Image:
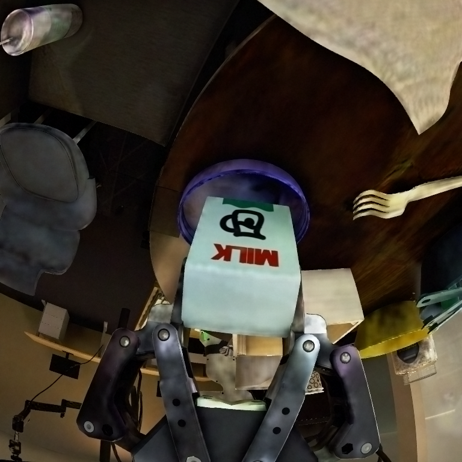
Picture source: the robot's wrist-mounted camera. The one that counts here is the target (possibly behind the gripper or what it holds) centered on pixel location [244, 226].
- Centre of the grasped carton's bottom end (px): (244, 231)
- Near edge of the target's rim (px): (241, 172)
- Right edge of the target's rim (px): (307, 224)
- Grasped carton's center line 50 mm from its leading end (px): (240, 294)
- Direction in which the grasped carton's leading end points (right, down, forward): [0.08, -0.65, 0.75]
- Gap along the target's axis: 9 mm
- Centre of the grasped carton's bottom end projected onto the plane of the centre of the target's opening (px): (244, 221)
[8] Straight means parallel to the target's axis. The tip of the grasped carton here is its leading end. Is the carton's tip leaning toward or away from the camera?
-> It's leaning away from the camera.
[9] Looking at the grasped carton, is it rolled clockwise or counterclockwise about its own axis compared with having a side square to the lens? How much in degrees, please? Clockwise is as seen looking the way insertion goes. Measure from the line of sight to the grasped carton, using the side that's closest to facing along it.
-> Clockwise, 5°
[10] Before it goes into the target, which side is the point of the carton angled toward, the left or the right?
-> It's angled toward the right.
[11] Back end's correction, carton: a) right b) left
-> a
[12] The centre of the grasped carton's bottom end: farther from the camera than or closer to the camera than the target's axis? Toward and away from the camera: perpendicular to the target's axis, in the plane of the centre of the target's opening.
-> Closer
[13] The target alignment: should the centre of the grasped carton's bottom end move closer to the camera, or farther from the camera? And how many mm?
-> Farther, 5 mm
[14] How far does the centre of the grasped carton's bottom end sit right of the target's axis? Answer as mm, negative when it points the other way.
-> 0
